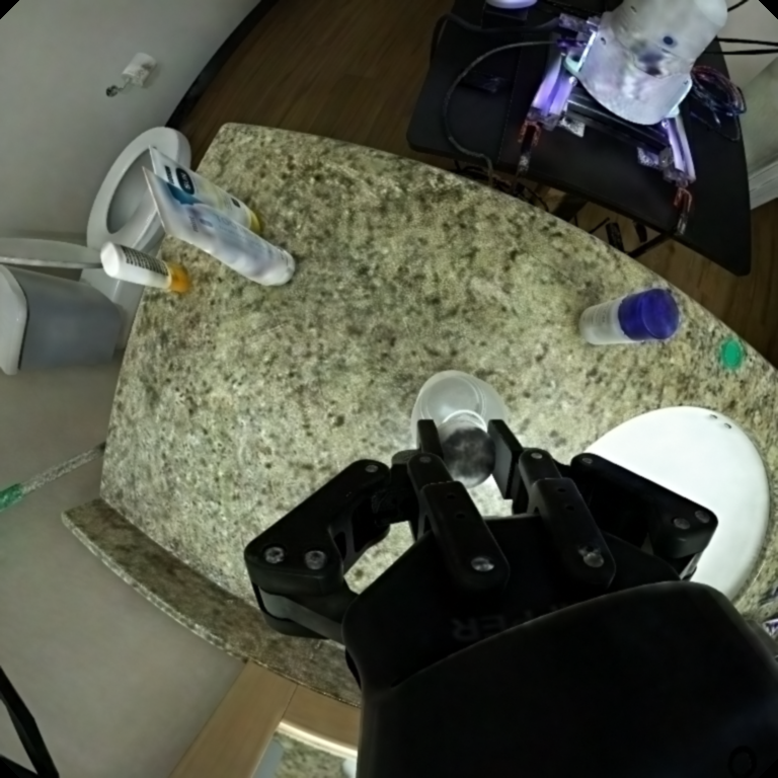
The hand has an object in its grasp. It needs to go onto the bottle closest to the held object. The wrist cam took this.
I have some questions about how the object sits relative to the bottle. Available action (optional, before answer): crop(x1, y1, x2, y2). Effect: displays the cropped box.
crop(390, 380, 510, 500)
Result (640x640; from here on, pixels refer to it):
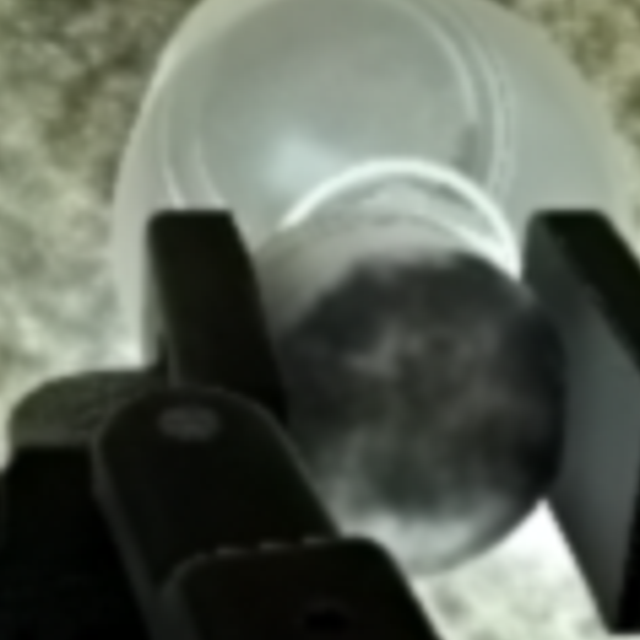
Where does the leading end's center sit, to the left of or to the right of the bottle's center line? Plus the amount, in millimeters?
5.4 mm left
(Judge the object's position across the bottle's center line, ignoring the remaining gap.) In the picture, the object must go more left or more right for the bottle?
More right
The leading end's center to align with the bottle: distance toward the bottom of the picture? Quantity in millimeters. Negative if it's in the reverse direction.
-0.5
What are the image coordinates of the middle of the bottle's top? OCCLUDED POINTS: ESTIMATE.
(411, 328)
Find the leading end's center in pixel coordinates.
(362, 359)
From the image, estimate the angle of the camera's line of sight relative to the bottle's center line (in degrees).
13.0
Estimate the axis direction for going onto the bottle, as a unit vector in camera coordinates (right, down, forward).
[0.12, -0.07, 0.99]
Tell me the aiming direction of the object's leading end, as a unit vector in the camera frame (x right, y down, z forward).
[0.01, -0.08, 1.00]
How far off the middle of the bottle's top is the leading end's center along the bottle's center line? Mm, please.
Hard to tell from nearly end-on: probably 0 to 14 mm. A side view would help.
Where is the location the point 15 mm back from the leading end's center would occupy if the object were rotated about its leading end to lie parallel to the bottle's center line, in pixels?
(373, 399)
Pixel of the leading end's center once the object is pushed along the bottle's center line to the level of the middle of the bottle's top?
(355, 333)
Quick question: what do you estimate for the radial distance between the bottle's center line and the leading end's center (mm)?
5.4
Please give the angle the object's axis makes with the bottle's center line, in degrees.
6.7
